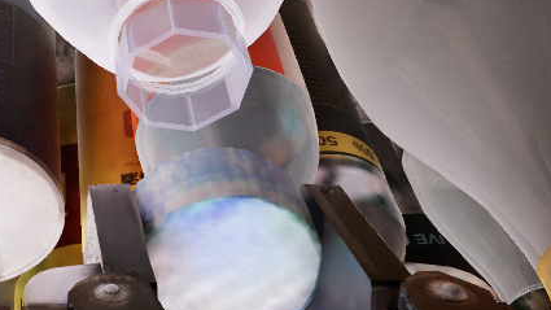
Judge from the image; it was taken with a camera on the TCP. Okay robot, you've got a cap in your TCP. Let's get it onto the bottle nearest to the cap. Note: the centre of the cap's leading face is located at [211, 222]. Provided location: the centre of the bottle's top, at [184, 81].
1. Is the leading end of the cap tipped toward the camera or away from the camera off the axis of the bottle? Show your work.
If it were straight, the cap would be seen about 48° from end-on
It's seen about 39° from end-on
Its tail end leans 48 - 39 = 9° toward the camera, so its leading end points away from the camera
So: away
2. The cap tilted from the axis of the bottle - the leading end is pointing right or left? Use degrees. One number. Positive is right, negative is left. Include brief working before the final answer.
Leading end at [211, 222]
10 mm back along its center line: [221, 259]
If it were straight, that would be at [220, 266]
The difference has a component of 2.8 px right
At about 5.92 px/mm, that's 2.8 / 5.92 = 0.5 mm
Its tail end leans asin(0.5 / 10) = 3° that way, so its leading end points left
So: -3
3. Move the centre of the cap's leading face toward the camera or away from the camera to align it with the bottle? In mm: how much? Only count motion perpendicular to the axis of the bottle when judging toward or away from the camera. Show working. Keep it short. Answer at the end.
Leading end at [211, 222], bottle at [184, 81]
Gap along the axis ≈ 33.1 mm
Pushed straight on, it lands at [188, 104]
Its miss has a component of 23.1 px away from the camera
Scale that way ≈ 3.7 px/mm
Offset = 23.1 / 3.7 = 6.2 mm
So: toward, 6.2 mm
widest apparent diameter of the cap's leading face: 185 px
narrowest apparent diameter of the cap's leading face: 145 px
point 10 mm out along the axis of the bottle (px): [191, 113]
